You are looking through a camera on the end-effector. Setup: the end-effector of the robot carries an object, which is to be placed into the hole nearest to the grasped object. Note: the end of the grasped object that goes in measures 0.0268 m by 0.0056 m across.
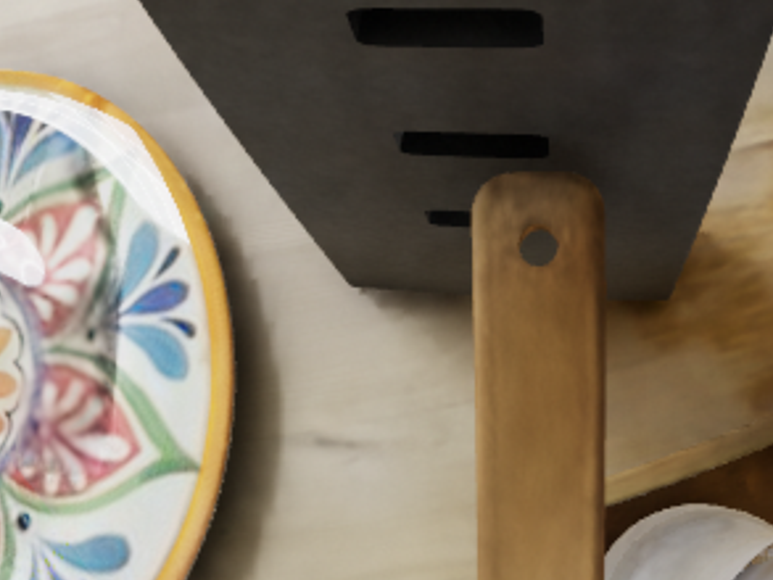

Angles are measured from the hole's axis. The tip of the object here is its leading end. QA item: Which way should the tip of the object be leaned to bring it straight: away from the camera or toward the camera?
The tip should be leaned 8° away from the camera.

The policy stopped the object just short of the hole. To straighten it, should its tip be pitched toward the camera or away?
Its tip should be pitched away from the camera.

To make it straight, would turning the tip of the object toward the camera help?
No

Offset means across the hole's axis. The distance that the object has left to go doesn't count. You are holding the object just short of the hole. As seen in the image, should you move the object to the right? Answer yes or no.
No

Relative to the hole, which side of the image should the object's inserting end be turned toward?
Right
